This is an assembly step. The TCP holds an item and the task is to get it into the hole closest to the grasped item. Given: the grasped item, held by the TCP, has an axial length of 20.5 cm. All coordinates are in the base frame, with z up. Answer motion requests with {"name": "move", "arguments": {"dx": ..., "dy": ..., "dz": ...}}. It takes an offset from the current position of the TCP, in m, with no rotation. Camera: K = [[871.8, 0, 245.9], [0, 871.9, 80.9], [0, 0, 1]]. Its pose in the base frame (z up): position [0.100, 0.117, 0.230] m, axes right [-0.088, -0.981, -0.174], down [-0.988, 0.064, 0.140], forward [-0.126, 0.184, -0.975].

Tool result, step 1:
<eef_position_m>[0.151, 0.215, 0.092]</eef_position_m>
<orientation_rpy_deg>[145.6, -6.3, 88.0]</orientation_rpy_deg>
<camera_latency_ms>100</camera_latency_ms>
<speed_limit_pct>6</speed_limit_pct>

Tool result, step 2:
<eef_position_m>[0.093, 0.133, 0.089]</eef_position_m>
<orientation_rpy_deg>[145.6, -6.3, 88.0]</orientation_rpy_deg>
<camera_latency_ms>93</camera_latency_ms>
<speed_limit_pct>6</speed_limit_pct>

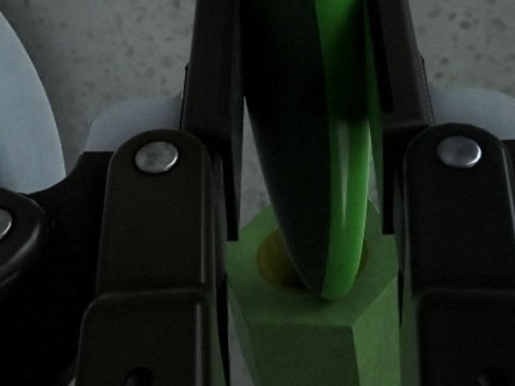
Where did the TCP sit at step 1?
[0.151, 0.215, 0.092]
